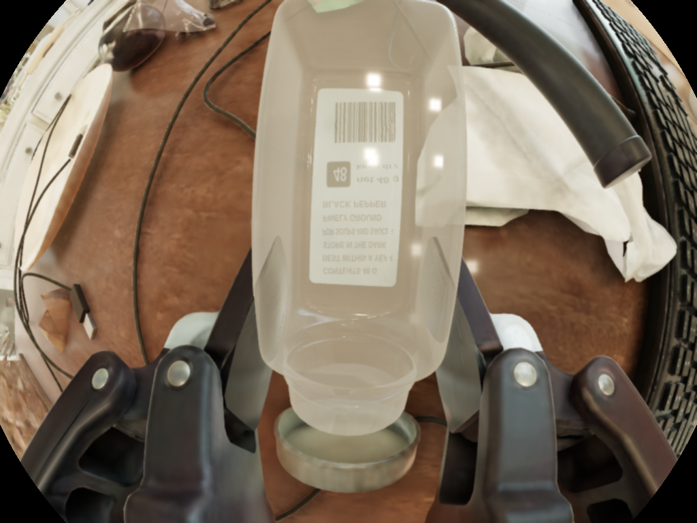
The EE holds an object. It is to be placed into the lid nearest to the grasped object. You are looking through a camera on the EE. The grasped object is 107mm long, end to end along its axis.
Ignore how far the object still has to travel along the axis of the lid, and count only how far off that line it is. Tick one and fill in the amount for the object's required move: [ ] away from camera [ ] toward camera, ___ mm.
Toward camera, 3.1 mm

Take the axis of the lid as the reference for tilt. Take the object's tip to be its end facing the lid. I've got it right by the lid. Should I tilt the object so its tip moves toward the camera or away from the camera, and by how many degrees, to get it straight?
Tip toward the camera, 17.8°

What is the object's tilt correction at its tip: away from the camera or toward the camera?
The tip needs 17.8° toward the camera.

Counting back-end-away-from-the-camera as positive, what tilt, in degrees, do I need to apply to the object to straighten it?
17.8 degrees
